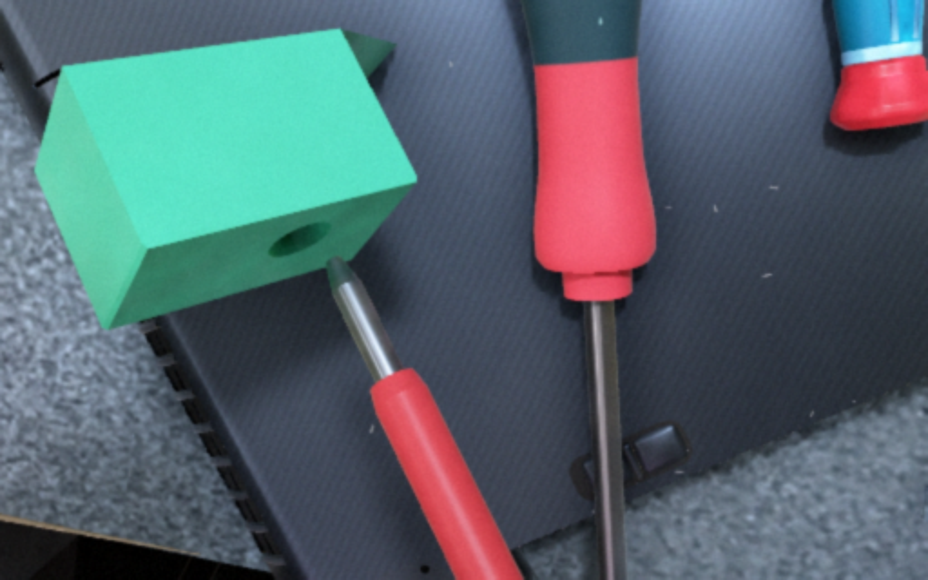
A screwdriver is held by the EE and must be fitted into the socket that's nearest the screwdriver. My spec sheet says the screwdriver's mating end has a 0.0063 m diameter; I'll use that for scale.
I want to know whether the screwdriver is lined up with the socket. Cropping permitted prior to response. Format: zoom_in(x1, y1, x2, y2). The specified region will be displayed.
zoom_in(170, 160, 550, 540)
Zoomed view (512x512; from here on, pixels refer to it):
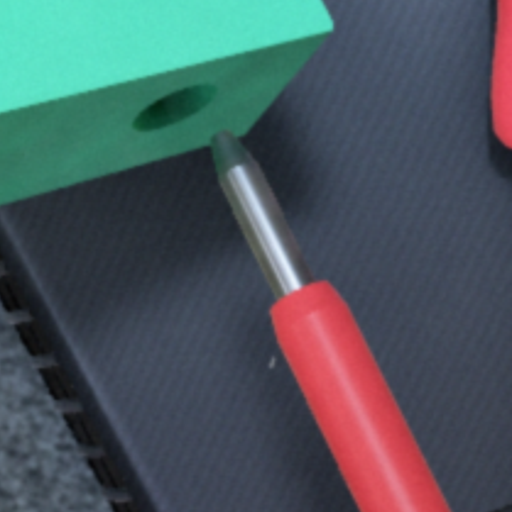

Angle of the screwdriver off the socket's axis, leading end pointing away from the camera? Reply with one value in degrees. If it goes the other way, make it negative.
5

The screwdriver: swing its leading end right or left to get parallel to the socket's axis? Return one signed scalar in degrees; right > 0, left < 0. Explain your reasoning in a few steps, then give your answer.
Leading end at (219, 135)
30 mm back along its center line: (369, 438)
If it were straight, that would be at (370, 440)
The difference has a component of 0.2 px right
At about 12.01 px/mm, that's 0.2 / 12.01 = 0.0 mm
Its tail end leans asin(0.0 / 30) = 0° that way
So: 0
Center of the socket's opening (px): (175, 107)
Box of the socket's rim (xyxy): [132, 83, 217, 131]
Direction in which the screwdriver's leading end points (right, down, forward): [-0.45, -0.85, 0.28]
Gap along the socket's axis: 4.6 mm
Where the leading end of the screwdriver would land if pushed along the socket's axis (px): (198, 90)
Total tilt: 5 deg
